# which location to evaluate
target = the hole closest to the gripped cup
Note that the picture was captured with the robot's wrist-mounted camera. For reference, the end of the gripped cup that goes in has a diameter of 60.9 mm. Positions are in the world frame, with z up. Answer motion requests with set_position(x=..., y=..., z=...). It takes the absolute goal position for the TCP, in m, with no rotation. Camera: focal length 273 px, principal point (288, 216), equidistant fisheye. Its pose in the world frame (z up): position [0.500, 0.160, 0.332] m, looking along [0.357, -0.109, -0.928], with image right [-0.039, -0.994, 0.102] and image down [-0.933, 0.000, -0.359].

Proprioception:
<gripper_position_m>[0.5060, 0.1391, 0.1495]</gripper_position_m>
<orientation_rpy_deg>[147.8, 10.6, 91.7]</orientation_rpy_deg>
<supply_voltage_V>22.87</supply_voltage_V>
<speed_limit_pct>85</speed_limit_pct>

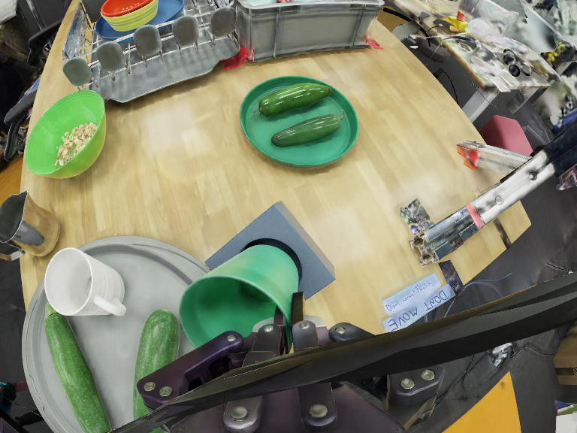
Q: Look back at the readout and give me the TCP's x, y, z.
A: [0.5060, 0.1391, 0.1495]
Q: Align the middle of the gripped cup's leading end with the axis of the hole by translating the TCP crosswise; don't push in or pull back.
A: set_position(x=0.5065, y=0.1393, z=0.1497)
